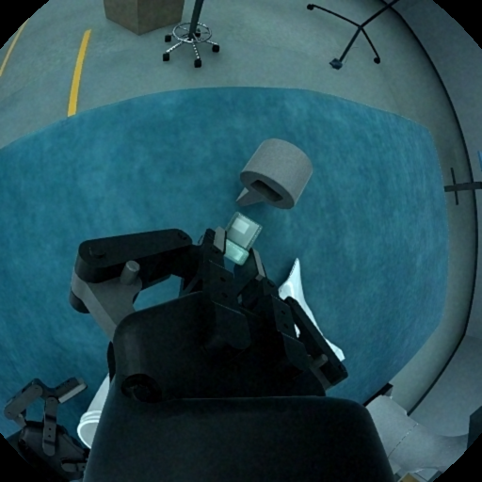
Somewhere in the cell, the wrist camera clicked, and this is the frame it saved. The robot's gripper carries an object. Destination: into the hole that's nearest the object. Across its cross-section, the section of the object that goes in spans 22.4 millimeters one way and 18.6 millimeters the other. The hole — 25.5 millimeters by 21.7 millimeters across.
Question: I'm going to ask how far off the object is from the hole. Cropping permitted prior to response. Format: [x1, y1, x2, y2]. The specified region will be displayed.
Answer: [160, 140, 300, 280]
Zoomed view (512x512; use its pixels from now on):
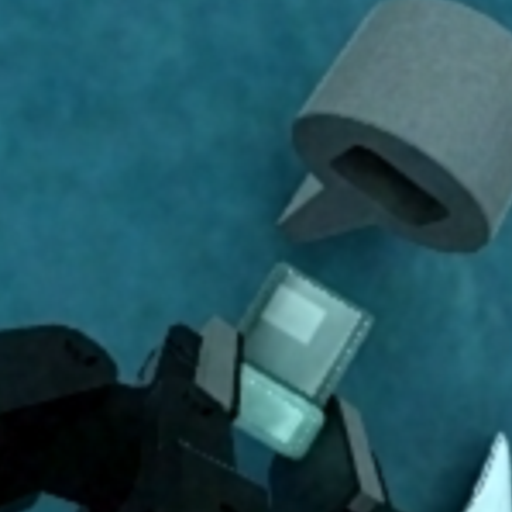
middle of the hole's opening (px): (388, 188)
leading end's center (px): (325, 293)
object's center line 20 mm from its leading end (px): (274, 377)
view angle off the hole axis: 67 deg
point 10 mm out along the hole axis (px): (365, 225)
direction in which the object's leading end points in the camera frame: [0.51, -0.86, 0.05]
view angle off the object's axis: 81 deg
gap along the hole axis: 28.1 mm
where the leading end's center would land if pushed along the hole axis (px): (391, 184)
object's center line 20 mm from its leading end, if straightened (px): (274, 376)
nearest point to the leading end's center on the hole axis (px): (323, 295)
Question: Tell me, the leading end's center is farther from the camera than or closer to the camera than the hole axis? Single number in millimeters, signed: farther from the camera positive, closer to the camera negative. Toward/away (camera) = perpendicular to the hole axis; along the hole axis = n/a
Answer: -2.6
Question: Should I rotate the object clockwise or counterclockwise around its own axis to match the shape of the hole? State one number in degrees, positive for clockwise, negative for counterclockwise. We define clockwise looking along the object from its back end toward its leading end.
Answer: 15
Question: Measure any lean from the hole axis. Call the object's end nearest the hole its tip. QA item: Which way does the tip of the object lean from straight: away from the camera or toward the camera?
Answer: The tip leans 5° toward the camera.
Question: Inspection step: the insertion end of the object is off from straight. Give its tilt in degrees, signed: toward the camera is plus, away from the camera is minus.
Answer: 5°
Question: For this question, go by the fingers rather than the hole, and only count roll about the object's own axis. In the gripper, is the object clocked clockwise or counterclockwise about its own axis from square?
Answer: counterclockwise
